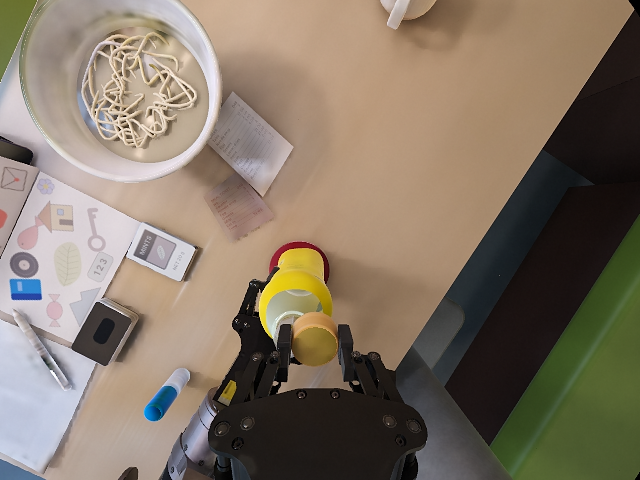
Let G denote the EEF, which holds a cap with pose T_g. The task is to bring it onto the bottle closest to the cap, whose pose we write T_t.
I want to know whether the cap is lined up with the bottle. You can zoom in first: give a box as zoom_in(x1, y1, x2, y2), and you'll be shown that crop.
zoom_in(270, 270, 400, 400)
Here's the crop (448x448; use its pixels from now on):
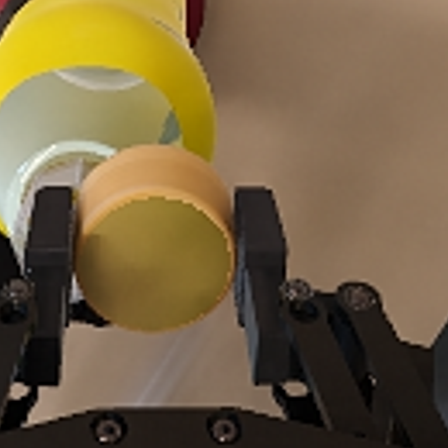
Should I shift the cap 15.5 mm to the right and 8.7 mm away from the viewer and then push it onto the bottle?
No. That move goes the wrong way. Tilt the cap's tail end 7° toward the viewer, pivoting on its leading end. Shift the cap 15.5 mm to the left and 8.7 mm away from the viewer. Then push it straight on.
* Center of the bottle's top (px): (74, 243)
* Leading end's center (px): (152, 214)
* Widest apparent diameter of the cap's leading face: 158 px
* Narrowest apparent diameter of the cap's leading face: 140 px
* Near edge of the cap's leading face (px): (157, 142)
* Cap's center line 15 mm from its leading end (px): (155, 260)
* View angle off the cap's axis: 32°
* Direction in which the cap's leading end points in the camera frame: [-0.05, -0.23, 0.97]
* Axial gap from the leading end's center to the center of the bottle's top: 4.3 mm
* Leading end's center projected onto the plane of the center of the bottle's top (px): (152, 205)
